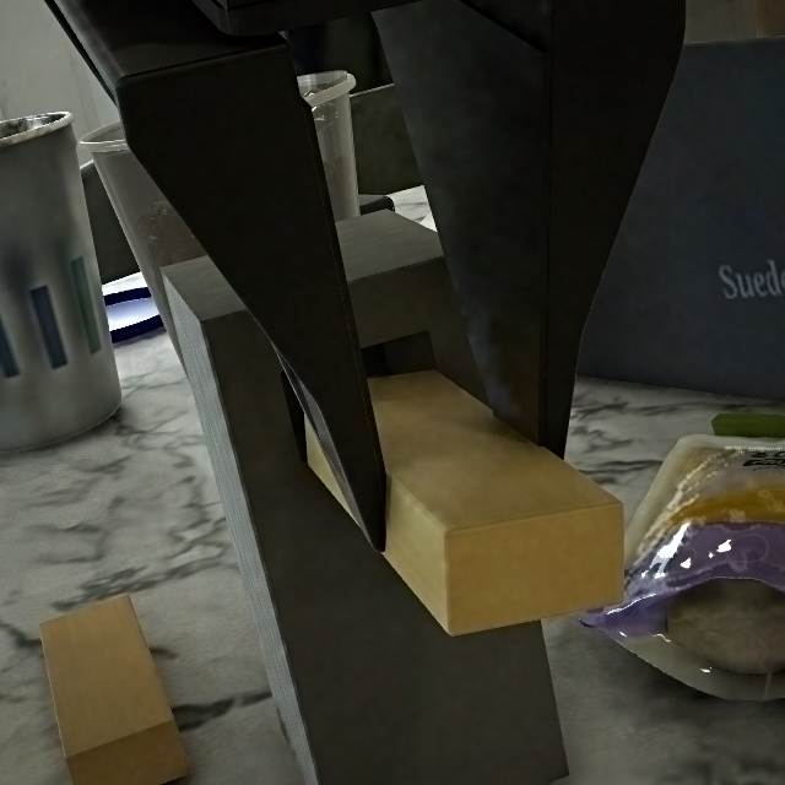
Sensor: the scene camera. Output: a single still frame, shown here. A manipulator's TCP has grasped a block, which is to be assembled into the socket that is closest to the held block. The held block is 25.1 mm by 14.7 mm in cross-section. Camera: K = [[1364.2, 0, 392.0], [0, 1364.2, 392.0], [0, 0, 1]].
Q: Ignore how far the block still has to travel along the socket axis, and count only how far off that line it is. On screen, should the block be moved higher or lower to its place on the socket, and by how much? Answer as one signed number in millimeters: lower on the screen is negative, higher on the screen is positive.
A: +3.0 mm

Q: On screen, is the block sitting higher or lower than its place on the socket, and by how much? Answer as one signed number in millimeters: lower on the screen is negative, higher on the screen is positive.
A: -3.0 mm

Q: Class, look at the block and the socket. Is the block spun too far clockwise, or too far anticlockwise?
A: clockwise

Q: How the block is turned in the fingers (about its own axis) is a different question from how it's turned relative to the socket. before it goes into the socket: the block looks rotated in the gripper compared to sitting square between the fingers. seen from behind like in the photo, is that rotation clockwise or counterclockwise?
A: clockwise

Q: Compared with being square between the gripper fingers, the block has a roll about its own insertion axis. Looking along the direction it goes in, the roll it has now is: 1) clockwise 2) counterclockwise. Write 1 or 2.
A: 1
